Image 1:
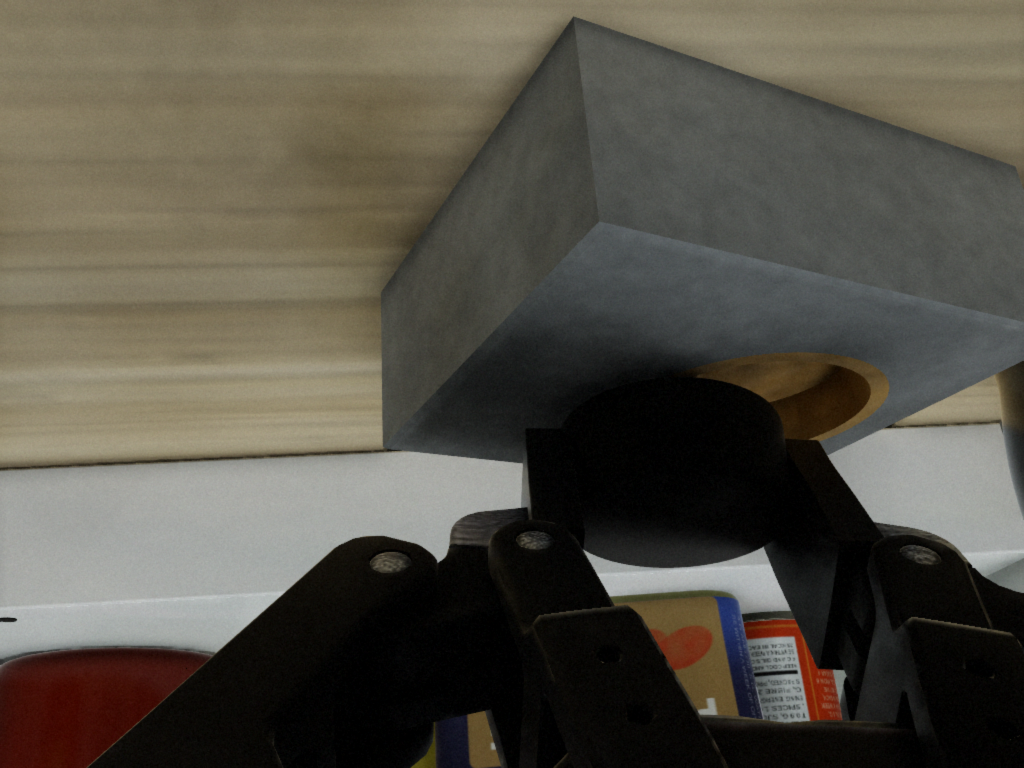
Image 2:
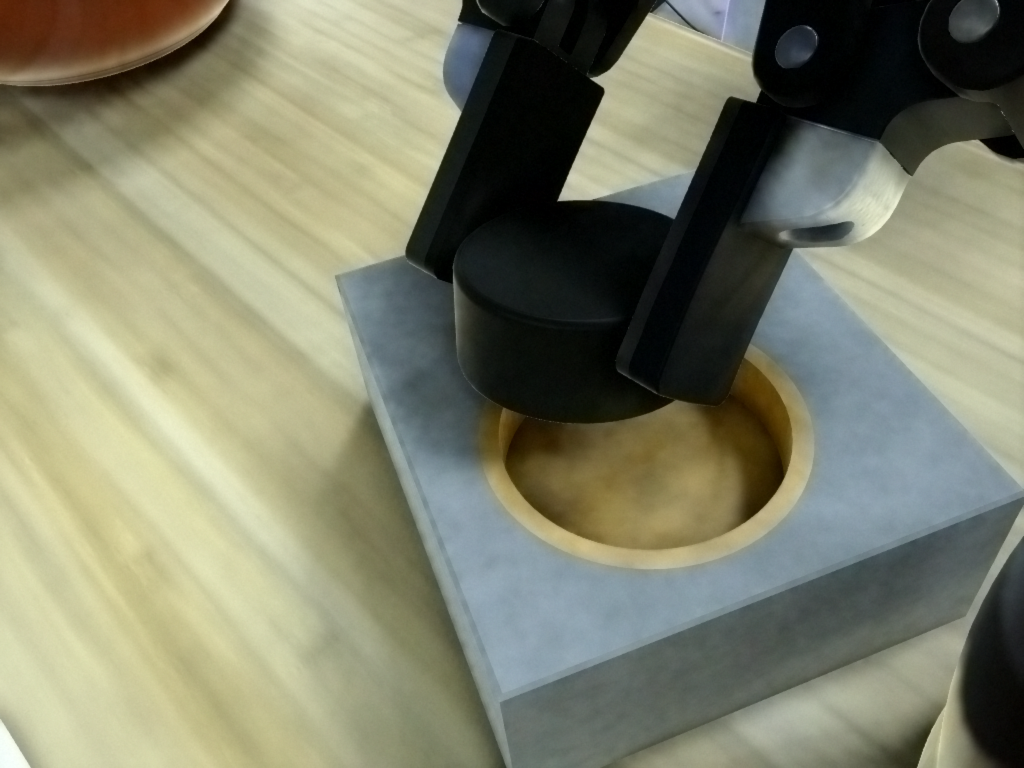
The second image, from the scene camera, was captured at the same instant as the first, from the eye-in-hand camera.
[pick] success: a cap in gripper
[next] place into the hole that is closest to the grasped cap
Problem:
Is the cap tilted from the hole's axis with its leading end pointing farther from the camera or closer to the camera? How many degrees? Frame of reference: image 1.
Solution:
farther, 10°

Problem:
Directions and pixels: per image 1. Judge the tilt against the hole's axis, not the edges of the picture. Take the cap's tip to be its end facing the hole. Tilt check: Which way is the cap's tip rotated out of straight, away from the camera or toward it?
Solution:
The tip is rotated 10° away from the camera.
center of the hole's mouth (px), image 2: [643, 426]
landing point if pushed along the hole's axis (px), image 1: [664, 412]

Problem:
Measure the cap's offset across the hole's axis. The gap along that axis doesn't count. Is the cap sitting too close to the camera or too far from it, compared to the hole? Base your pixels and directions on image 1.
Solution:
Too close

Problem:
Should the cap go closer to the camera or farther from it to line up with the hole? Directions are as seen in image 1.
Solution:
Farther
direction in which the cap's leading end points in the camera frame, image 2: [0.03, 0.80, 0.59]
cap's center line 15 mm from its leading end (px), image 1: [674, 515]
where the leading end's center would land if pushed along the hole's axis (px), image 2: [581, 369]
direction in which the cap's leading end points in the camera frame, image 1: [0.02, -0.83, 0.56]

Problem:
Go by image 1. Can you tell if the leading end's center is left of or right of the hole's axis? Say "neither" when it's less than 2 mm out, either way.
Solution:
left

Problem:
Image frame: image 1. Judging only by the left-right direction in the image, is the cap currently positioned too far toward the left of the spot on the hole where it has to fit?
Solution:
Yes
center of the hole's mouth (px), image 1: [744, 414]
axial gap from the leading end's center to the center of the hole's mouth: 5.0 mm
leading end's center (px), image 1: [668, 438]
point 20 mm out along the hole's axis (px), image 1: [764, 520]
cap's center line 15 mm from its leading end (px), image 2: [581, 264]
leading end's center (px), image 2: [580, 347]

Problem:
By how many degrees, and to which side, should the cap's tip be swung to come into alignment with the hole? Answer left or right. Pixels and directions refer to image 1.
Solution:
3 degrees, left

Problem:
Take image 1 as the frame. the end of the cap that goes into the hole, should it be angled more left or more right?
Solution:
left

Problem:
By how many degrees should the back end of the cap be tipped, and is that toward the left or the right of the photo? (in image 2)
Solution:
2°, toward the left.

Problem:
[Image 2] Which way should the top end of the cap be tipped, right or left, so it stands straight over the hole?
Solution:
It should be tipped left.

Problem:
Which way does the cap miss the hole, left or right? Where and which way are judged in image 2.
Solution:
left

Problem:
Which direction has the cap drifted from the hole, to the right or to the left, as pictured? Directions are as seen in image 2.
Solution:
It has drifted to the left.
